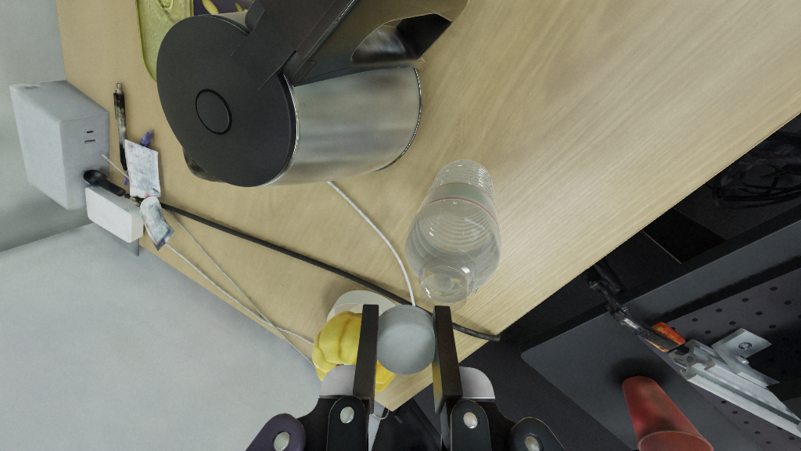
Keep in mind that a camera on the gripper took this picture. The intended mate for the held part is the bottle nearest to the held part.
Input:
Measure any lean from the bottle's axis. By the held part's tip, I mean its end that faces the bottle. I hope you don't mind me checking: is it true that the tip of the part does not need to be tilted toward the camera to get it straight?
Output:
No

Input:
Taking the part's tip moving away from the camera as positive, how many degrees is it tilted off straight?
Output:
14°

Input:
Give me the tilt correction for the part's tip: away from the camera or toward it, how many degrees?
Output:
Toward the camera, 14°

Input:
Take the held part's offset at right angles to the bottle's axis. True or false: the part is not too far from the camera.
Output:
False

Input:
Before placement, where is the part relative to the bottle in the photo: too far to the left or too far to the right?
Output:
It's too far to the left.

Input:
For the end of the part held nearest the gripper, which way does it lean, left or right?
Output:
right

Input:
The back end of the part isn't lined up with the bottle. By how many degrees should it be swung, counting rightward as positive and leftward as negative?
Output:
-14°

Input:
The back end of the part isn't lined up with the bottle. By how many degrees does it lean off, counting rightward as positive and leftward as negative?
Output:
+14°
